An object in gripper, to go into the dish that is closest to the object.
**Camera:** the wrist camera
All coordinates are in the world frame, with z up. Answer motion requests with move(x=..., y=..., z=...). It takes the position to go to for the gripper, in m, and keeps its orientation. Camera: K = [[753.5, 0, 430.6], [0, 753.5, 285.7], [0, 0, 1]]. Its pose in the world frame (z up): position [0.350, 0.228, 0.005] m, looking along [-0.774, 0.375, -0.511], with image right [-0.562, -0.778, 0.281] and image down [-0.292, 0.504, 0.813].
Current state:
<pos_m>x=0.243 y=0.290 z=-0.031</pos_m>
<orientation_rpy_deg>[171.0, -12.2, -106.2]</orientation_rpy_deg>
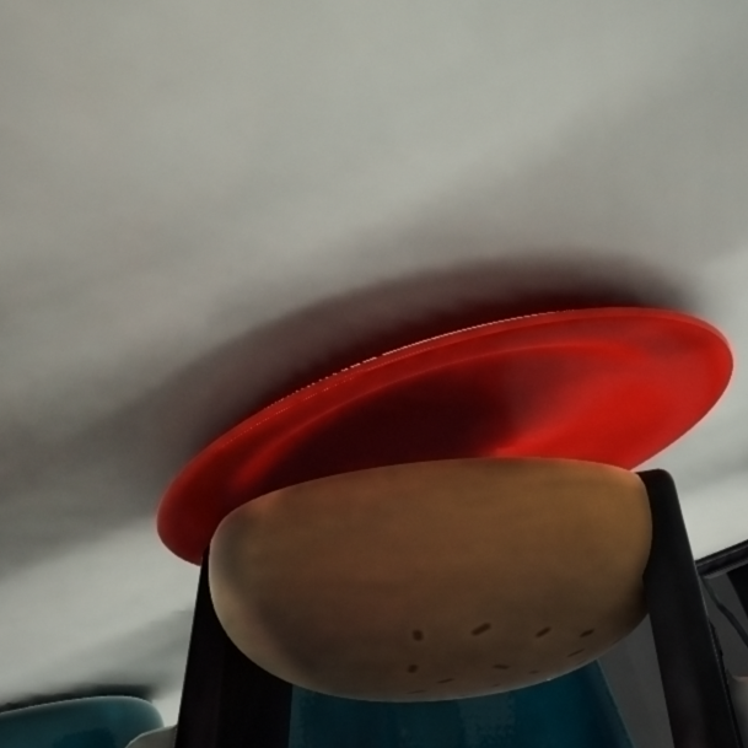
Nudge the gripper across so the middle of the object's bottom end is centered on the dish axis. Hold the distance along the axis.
move(x=0.234, y=0.290, z=-0.031)
